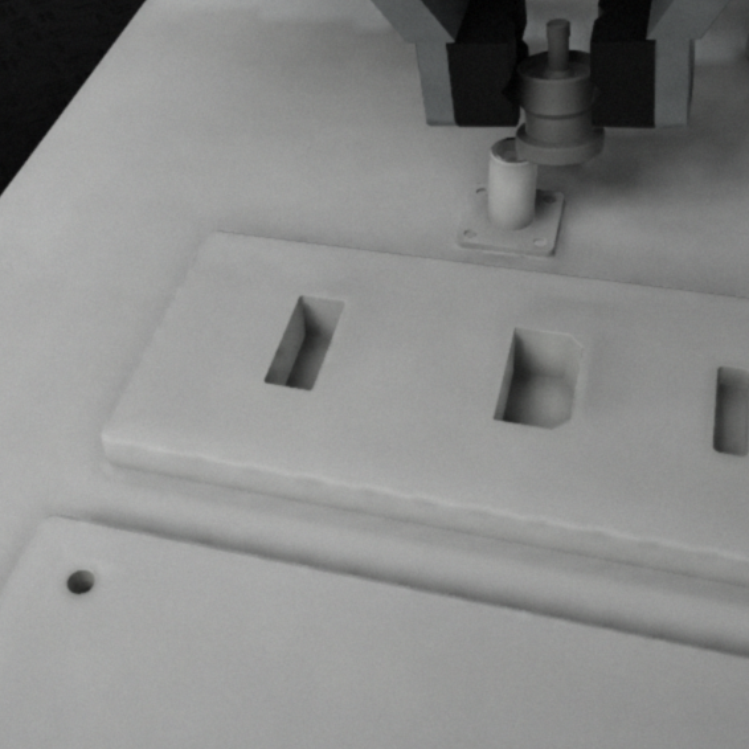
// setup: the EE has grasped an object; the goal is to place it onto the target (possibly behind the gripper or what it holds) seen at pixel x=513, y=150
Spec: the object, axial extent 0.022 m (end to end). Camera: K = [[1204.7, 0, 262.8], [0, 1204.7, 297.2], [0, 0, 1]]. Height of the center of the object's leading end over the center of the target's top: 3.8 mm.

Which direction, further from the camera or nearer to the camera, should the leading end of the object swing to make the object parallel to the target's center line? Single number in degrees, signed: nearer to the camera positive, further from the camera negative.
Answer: -10
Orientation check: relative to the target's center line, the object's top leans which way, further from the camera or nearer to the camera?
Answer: further
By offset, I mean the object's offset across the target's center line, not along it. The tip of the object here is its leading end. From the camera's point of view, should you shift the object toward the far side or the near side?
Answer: The far side
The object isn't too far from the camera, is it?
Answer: No, it isn't.
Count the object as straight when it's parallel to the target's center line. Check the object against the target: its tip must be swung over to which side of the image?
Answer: Left
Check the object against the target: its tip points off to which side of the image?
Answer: Right
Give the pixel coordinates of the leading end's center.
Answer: (560, 148)
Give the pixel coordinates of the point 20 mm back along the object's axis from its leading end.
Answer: (558, 35)
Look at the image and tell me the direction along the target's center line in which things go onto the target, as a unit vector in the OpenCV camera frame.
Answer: [0.10, 0.73, 0.67]
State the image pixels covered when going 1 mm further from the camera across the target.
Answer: 3.4
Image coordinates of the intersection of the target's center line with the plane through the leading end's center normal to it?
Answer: (514, 131)
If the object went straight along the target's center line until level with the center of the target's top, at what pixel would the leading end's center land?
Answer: (558, 166)
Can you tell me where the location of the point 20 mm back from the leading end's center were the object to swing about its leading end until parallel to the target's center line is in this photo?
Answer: (568, 44)
